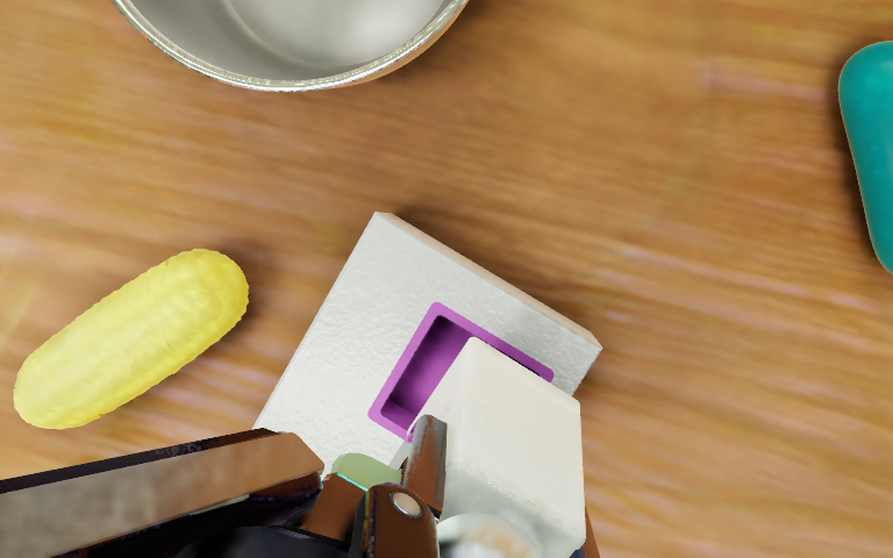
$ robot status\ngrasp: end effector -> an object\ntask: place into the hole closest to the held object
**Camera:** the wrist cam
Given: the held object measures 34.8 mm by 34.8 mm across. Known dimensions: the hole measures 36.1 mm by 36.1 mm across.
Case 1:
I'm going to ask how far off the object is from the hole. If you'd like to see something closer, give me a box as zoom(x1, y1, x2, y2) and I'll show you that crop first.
zoom(290, 118, 730, 558)
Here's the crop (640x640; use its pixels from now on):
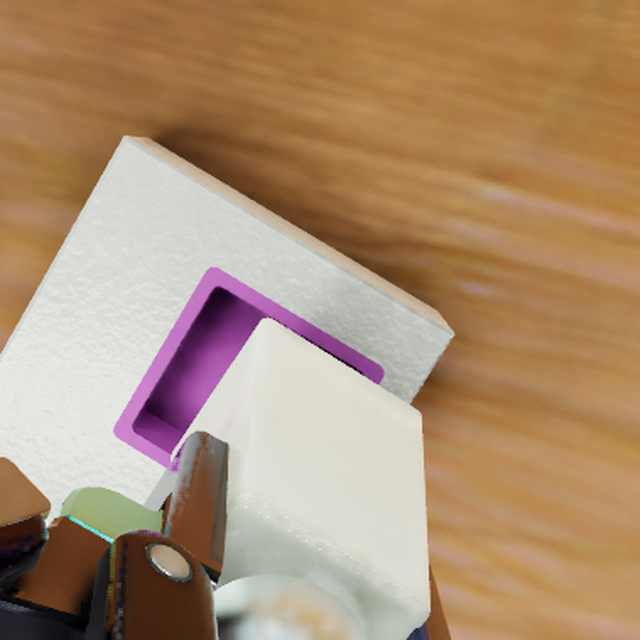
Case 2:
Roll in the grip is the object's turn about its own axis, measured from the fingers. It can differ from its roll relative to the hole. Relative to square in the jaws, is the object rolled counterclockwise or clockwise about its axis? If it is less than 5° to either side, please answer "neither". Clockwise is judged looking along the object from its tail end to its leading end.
neither
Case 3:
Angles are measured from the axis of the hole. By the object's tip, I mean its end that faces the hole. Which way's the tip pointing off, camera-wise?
Toward the camera.
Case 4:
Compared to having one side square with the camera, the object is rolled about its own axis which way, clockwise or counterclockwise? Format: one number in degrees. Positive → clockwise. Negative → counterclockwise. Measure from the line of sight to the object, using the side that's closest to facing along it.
28.3
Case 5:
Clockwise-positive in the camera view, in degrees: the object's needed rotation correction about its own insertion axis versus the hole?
-2.0°
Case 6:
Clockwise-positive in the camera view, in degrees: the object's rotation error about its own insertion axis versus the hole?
2.0°
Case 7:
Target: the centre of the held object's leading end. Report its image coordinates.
(294,434)
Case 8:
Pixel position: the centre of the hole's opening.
(246,402)
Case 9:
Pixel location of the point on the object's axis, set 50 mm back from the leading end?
(280,602)
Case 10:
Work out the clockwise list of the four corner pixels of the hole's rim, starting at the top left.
(215,283), (367,374), (276,519), (128,429)
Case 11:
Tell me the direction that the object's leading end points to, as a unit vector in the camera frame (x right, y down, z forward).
[0.11, -0.24, 0.96]
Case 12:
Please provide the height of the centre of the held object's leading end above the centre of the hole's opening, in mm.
16.1 mm
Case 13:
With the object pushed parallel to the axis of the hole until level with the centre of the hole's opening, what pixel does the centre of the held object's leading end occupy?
(295,410)
